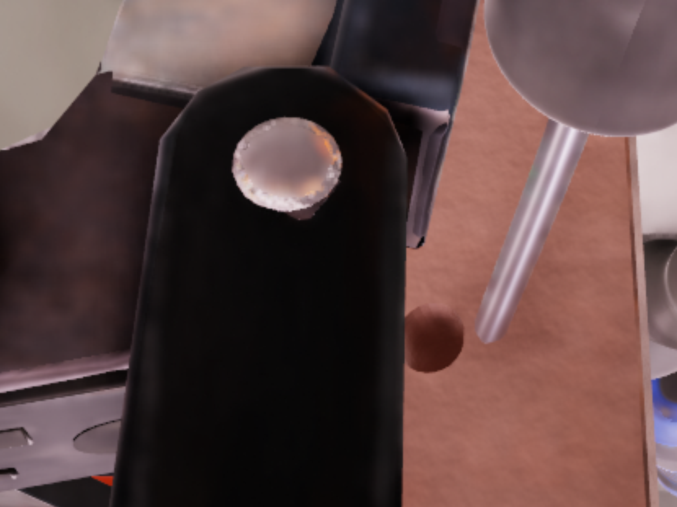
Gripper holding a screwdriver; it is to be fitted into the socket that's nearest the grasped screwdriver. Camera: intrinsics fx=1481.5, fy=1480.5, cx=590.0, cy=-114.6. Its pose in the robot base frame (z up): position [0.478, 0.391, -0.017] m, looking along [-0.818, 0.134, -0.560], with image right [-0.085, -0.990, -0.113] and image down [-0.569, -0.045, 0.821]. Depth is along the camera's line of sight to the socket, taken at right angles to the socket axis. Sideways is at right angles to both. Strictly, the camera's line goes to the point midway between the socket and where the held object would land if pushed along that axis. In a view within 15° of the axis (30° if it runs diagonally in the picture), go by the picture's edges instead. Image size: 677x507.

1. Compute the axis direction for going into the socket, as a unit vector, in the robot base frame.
[-1.00, 0.00, 0.00]
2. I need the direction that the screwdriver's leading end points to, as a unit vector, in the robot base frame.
[-0.96, 0.27, 0.10]
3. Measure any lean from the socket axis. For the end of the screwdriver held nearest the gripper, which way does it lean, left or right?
right
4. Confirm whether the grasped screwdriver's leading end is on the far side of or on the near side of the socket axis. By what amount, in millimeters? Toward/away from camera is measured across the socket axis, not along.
near side, 7.4 mm
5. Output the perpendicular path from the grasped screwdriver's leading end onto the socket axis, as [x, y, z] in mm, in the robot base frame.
[0.0, 9.5, -2.4]
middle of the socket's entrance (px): (430, 337)
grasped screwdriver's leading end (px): (485, 338)
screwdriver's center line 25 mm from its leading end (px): (517, 255)
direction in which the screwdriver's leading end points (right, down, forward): [-0.20, 0.62, 0.76]
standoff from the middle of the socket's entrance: 9.7 mm
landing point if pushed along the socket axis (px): (496, 360)
